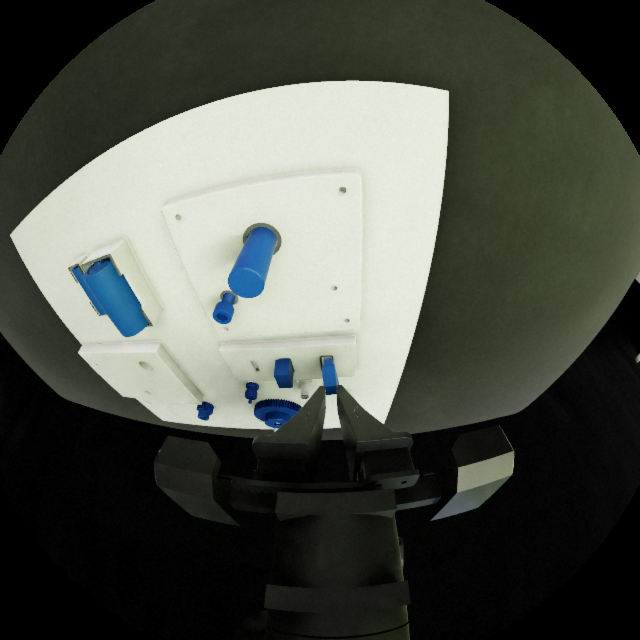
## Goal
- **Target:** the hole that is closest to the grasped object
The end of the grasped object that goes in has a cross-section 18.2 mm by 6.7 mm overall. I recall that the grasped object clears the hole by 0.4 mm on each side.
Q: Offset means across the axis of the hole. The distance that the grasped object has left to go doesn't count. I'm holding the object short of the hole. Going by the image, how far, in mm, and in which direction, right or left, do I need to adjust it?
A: 2.5 mm, left
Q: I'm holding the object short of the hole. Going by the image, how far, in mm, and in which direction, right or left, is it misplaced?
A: 2.5 mm, right
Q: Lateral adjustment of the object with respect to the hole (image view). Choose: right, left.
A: Left
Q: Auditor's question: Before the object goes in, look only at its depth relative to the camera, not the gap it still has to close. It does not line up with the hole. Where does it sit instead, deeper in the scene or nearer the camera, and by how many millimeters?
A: Nearer the camera, 9.7 mm
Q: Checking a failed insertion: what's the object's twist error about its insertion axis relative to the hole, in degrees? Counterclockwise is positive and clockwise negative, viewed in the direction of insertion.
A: 7°
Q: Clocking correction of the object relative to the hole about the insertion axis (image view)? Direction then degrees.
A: CW 7 deg
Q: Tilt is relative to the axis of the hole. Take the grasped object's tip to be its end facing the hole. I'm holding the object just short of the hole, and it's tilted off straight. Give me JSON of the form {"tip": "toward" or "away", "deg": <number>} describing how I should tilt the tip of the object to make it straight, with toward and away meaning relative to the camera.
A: {"tip": "toward", "deg": 12}
